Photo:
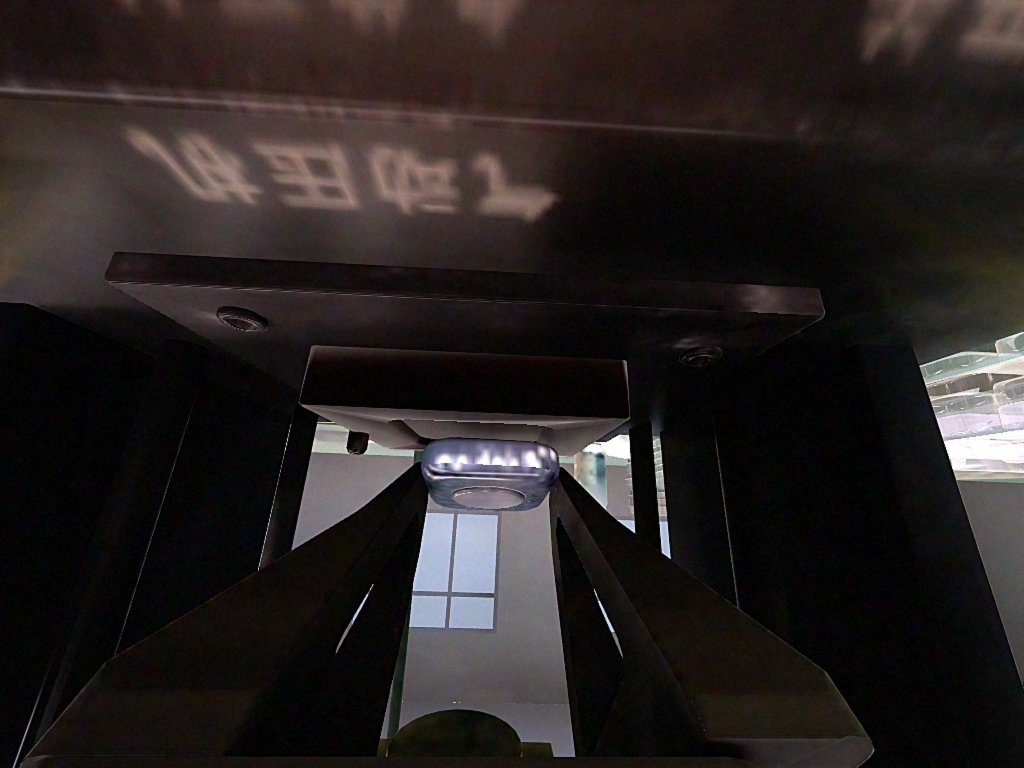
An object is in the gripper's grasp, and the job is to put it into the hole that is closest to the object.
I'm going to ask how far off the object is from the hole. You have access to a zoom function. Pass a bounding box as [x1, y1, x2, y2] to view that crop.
[370, 270, 720, 620]
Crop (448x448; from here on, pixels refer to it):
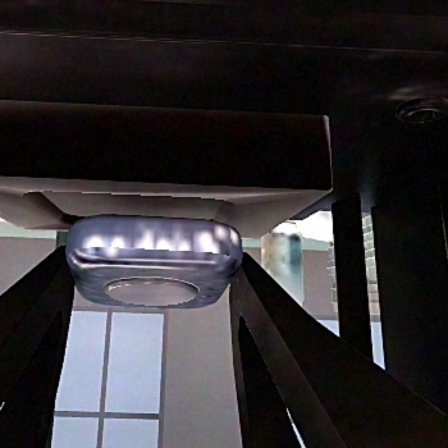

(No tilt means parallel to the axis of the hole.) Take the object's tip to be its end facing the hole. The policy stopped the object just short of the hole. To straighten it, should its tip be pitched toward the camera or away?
Its tip should be pitched toward the camera.

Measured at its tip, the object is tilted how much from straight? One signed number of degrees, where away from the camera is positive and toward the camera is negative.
+13.6°

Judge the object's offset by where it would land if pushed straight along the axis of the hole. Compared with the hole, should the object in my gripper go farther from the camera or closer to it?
It should go farther from the camera.
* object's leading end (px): (153, 248)
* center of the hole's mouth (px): (134, 215)
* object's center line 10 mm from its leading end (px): (151, 289)
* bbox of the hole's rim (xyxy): [12, 189, 240, 232]
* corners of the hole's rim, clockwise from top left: (12, 189), (240, 199), (215, 232), (62, 226)
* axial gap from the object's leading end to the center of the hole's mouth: 9 mm
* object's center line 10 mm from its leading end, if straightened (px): (151, 290)
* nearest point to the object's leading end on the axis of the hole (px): (132, 249)
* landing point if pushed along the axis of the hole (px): (155, 214)
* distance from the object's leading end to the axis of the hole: 6 mm
